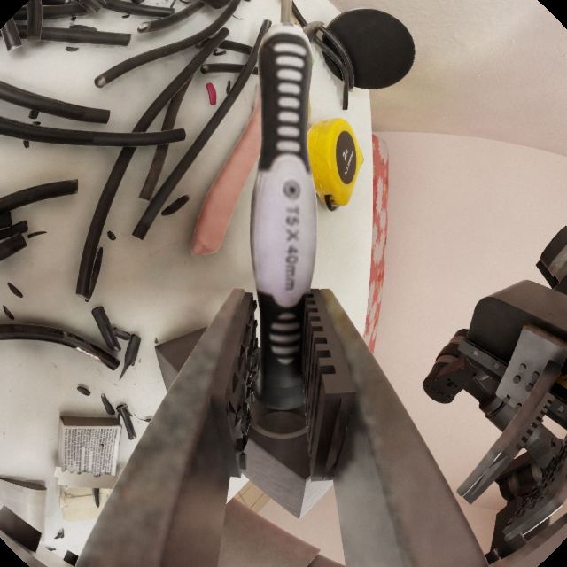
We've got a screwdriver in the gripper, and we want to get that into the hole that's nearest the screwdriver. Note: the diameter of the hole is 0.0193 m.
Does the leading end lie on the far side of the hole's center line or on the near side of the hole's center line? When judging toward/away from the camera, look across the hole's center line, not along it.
far side

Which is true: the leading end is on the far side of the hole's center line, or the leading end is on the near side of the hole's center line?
far side

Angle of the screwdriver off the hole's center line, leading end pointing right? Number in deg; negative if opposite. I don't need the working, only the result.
0

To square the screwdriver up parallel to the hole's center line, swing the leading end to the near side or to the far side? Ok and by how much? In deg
far side, 1°

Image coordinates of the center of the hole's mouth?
x=282, y=410

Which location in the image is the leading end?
x=282, y=392

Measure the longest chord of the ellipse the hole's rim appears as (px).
63 px

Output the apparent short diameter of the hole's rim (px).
44 px

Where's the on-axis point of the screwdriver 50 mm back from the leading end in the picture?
x=284, y=221

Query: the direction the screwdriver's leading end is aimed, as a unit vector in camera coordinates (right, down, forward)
[-0.01, 0.95, 0.30]

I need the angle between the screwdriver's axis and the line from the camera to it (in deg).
49°

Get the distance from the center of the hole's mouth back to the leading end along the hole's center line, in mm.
5.3 mm

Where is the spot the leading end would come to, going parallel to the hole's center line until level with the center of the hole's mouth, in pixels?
x=282, y=404

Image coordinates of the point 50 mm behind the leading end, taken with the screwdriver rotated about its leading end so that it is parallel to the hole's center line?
x=284, y=221
